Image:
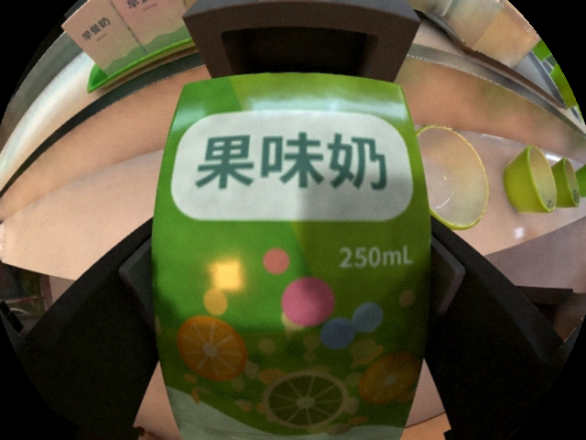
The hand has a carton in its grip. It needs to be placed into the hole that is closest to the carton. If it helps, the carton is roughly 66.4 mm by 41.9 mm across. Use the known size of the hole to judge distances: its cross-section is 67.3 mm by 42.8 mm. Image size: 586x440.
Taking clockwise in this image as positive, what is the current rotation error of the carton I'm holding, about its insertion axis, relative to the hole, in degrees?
+3°
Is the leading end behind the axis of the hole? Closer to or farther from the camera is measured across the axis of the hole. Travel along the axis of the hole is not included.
No
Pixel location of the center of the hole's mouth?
(299, 63)
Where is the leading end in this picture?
(292, 113)
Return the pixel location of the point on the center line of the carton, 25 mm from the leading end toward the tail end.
(291, 178)
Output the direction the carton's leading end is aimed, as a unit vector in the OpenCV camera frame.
[0.01, -0.99, 0.15]
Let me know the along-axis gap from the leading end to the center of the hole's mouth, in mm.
36.5
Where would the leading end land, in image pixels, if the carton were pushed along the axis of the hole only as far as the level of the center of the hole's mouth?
(300, 53)
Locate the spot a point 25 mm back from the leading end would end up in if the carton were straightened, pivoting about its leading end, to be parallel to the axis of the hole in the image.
(284, 177)
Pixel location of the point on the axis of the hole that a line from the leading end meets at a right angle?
(291, 122)
